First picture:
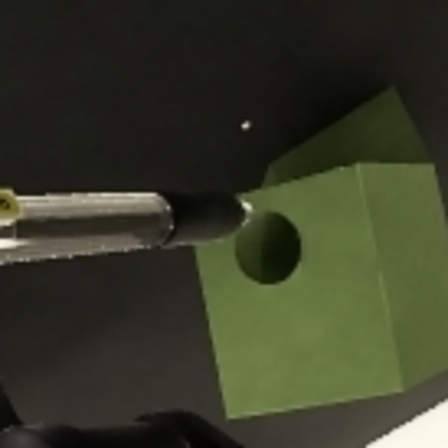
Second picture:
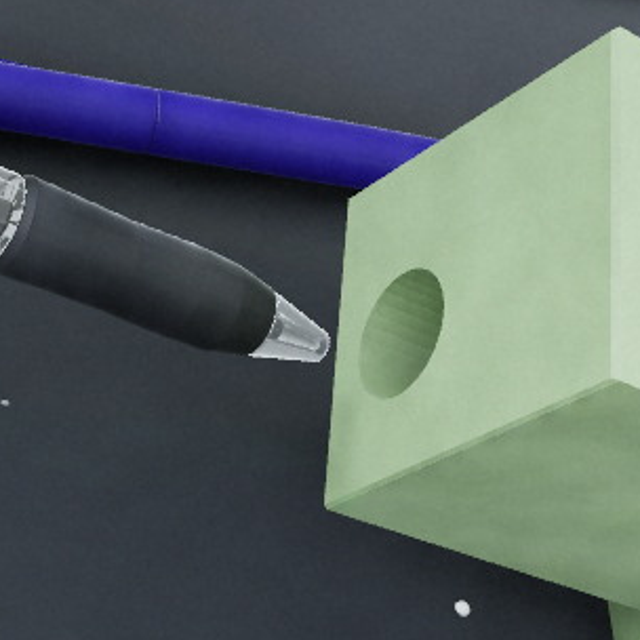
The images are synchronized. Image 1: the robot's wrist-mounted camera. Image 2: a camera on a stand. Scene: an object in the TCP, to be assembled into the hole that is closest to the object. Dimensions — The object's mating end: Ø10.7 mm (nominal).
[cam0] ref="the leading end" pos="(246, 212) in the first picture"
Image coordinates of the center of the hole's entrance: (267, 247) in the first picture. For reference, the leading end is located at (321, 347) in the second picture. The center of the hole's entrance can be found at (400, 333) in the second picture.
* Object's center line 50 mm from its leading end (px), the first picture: (120, 221)
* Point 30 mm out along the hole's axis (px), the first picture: (199, 255)
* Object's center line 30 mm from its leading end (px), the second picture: (89, 254)
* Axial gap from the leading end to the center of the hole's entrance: 5.2 mm
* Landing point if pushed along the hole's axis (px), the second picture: (357, 361)
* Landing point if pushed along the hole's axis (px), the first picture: (256, 211)
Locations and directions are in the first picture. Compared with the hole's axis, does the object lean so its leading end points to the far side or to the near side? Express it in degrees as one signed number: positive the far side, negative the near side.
0.7
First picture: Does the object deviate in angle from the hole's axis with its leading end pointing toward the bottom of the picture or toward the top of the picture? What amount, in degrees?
Up, 0.4°
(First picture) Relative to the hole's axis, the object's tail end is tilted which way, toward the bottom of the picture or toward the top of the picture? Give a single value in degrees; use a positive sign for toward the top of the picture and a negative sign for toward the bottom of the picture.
-0.4
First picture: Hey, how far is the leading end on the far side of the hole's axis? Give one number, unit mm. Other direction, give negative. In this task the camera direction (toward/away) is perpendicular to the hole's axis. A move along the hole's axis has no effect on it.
1.8
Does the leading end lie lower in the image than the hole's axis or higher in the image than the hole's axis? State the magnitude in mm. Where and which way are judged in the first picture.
Higher, 7.8 mm
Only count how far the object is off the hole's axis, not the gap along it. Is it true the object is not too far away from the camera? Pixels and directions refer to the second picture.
No
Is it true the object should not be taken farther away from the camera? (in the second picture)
Yes
